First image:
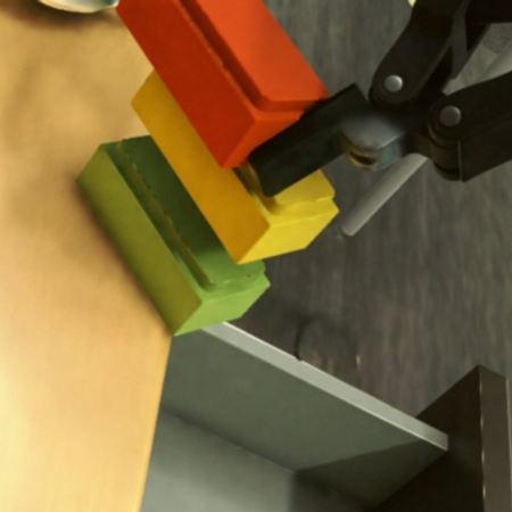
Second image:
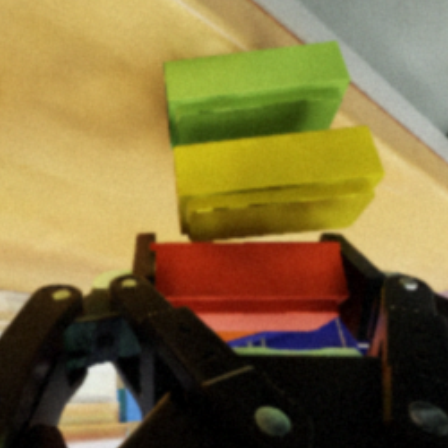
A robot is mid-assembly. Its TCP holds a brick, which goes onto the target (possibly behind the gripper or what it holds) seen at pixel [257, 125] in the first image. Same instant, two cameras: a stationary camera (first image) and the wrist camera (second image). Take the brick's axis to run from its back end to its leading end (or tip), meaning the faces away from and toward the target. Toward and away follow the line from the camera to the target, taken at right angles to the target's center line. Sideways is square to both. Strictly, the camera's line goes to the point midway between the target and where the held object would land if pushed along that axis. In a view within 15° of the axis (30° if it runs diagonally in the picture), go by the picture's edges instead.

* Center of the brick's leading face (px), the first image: (205, 85)
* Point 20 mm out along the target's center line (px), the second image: (287, 277)
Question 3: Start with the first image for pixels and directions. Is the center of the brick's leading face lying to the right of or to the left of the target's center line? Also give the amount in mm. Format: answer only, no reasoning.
Left, 19.2 mm
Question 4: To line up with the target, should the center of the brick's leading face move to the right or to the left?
Right
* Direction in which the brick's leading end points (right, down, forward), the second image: [0.00, -0.89, 0.45]
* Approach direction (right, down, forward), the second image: [-0.06, -0.90, 0.44]
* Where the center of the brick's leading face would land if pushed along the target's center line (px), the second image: (233, 243)
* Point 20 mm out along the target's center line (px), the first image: (294, 80)
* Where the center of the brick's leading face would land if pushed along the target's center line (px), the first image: (195, 99)
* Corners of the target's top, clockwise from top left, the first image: (175, 55), (236, 49), (340, 196), (281, 208)
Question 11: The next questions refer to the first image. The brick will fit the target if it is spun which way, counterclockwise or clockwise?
counterclockwise
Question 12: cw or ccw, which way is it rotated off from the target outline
cw
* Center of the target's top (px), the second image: (275, 220)
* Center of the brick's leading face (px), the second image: (236, 258)
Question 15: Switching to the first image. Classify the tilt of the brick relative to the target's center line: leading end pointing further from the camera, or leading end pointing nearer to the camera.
Nearer
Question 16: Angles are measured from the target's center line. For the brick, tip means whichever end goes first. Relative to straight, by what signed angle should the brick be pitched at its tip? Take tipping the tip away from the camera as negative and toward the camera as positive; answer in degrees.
-2°
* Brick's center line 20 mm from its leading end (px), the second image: (241, 312)
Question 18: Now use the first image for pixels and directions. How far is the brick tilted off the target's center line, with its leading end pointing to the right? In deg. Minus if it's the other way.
3
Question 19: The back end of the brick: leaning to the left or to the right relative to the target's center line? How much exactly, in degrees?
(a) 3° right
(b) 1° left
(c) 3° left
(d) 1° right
c
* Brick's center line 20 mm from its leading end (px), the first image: (240, 34)
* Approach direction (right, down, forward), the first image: [-0.47, 0.56, 0.69]
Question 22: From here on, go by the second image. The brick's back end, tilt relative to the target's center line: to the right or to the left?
Left
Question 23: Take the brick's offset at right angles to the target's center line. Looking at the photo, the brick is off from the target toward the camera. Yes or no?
No
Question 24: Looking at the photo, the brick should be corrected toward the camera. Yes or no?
Yes
